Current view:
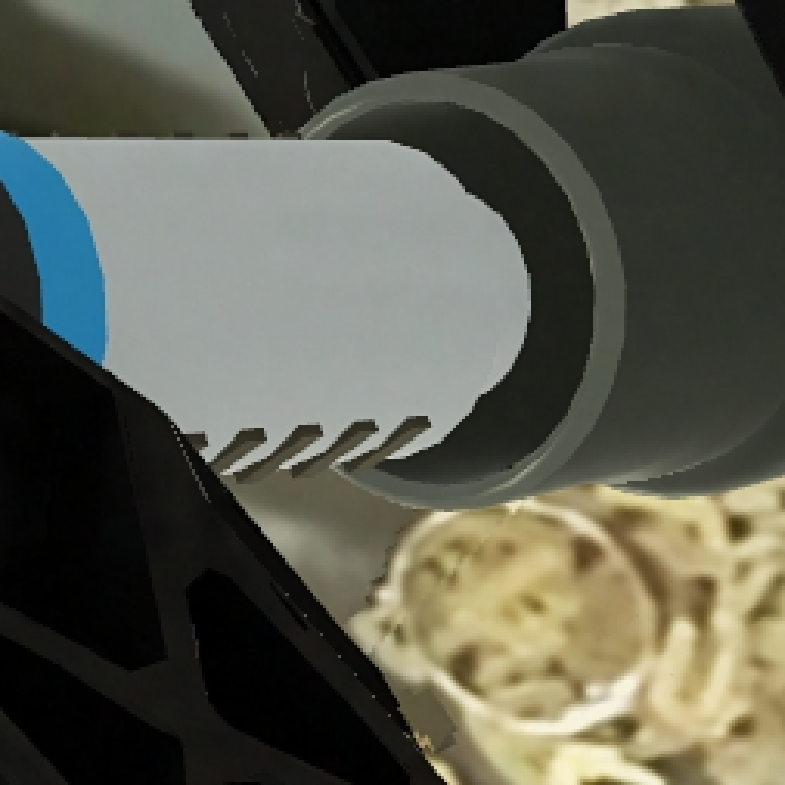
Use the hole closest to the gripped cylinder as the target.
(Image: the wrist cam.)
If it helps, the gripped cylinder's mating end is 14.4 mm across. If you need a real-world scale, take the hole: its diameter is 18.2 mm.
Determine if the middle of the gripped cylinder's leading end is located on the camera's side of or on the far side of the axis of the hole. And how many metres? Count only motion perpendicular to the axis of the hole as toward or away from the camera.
camera's side, 0.0026 m
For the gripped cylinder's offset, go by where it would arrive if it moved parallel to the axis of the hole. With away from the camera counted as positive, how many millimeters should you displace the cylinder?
2.6 mm
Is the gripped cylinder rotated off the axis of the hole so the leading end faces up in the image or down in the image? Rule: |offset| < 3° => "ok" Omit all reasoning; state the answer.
down
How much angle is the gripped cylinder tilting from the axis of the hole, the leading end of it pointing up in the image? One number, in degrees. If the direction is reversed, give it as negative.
-5
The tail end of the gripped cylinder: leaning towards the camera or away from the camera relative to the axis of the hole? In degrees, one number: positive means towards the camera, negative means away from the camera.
-7
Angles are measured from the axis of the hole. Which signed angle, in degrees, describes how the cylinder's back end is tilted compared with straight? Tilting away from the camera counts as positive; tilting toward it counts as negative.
+7°
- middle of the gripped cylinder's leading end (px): (445, 296)
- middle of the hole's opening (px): (419, 293)
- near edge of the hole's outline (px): (587, 264)
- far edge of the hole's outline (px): (261, 321)
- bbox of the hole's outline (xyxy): [258, 99, 590, 488]
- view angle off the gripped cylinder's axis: 39°
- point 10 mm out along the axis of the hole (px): (301, 313)
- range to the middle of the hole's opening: 17.4 cm
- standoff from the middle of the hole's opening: 0.0020 m
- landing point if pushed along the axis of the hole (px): (467, 292)
